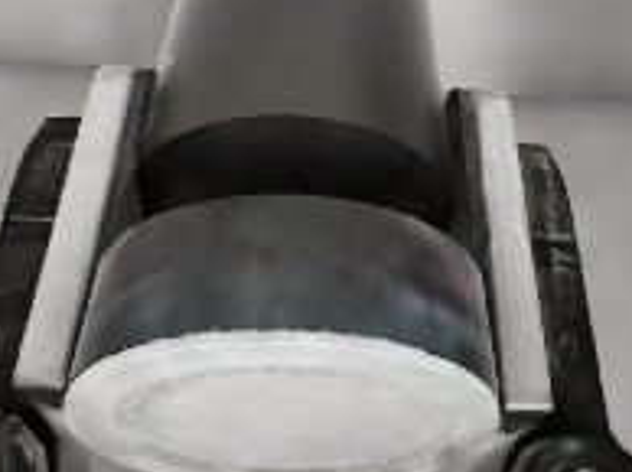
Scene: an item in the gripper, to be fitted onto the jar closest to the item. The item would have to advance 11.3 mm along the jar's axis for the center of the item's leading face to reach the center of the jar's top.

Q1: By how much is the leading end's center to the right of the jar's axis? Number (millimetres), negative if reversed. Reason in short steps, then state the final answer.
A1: Leading end at (291, 299), jar at (290, 222)
Gap along the axis ≈ 11.3 mm
Pushed straight on, it lands at (296, 207)
Its miss has a component of 5.2 px right
Scale that way ≈ 8.36 px/mm
Offset = 5.2 / 8.36 = 0.6 mm
Answer: 0.6
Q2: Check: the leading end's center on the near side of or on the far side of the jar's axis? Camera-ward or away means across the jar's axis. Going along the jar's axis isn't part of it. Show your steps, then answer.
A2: Leading end at (291, 299), jar at (290, 222)
Gap along the axis ≈ 11.3 mm
Pushed straight on, it lands at (296, 207)
Its miss has a component of 15.6 px to the near side
Scale that way ≈ 4.62 px/mm
Offset = 15.6 / 4.62 = 3.4 mm
Answer: Near side
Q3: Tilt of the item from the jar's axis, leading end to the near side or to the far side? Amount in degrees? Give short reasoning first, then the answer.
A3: If it were straight, the item would be seen about 64° from end-on
It's seen about 65° from end-on
Its rear end leans 65 - 64 = 1° to the far side, so its leading end points to the near side
Answer: Near side, 1°
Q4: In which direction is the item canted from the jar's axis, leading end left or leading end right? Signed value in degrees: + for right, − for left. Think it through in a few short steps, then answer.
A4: Leading end at (291, 299)
10 mm back along its center line: (285, 400)
If it were straight, that would be at (284, 399)
The difference has a component of 1.3 px right
At about 10.41 px/mm, that's 1.3 / 10.41 = 0.1 mm
Its rear end leans asin(0.1 / 10) = 1° that way, so its leading end points left
Answer: -1
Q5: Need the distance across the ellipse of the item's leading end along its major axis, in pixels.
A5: 385 px
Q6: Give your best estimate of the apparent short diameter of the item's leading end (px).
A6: 176 px
